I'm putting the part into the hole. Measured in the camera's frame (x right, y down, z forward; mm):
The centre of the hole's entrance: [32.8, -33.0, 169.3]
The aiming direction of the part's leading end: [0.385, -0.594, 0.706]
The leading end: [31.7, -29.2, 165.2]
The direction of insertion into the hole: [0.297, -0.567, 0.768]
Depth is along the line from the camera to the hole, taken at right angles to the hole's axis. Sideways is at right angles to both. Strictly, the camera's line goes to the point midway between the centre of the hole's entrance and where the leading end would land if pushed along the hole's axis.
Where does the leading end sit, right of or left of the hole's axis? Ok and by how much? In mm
Right, 1 mm

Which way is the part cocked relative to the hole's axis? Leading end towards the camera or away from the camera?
Towards

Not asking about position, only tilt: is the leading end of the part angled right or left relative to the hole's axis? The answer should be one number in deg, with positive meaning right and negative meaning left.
5
